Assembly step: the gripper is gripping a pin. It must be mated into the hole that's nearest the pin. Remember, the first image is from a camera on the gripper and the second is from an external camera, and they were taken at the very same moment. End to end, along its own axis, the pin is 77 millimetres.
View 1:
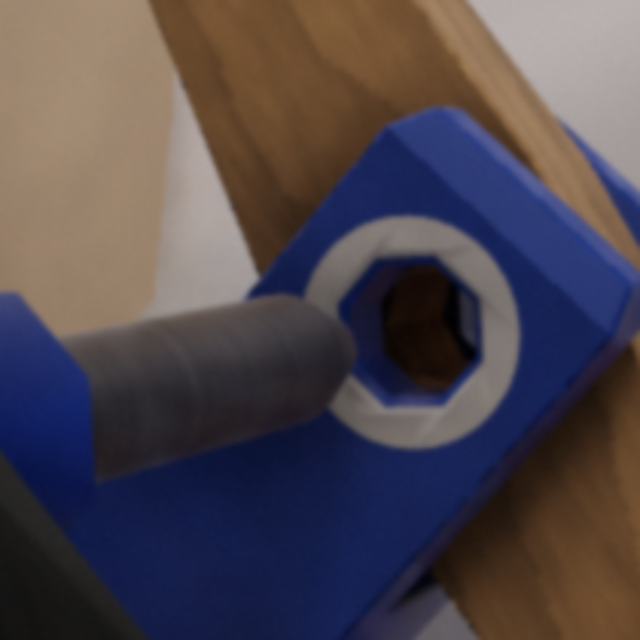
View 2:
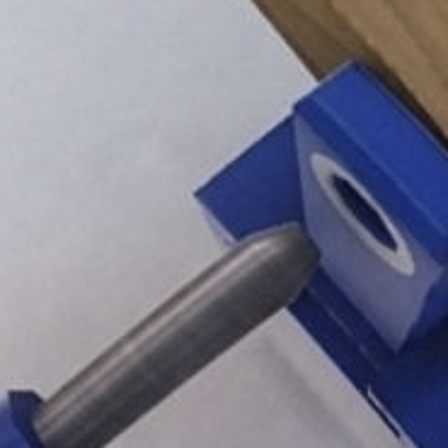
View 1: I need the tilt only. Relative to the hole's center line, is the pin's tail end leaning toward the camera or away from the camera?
Away
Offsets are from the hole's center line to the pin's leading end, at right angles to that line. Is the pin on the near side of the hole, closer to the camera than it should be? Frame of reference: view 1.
No
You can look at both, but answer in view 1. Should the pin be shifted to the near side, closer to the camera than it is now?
Yes
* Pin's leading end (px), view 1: [326, 349]
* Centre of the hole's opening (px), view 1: [408, 331]
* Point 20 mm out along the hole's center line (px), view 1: [283, 360]
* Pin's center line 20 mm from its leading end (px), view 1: [145, 392]
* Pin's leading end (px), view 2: [310, 237]
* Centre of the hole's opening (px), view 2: [362, 214]
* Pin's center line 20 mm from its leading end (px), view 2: [156, 357]
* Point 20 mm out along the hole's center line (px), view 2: [205, 345]
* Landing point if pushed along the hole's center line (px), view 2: [347, 207]
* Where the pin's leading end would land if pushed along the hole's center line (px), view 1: [355, 342]
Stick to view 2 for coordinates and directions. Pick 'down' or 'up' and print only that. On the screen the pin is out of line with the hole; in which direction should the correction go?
down
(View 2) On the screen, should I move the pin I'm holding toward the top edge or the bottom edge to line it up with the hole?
bottom
